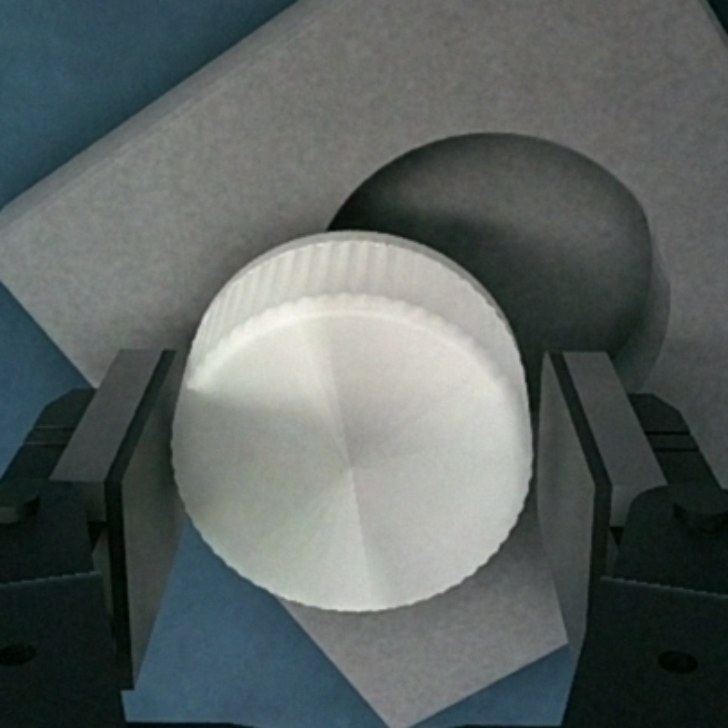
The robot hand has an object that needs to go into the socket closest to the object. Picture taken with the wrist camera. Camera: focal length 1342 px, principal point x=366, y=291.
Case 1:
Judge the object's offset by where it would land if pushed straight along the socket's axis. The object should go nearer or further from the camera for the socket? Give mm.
Nearer, 8 mm.
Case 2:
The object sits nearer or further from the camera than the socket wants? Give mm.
Further, 8 mm.
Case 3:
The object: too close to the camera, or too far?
Too far
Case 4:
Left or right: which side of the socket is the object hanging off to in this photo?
left
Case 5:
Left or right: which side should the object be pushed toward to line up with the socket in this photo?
right
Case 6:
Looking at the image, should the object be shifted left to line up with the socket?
No
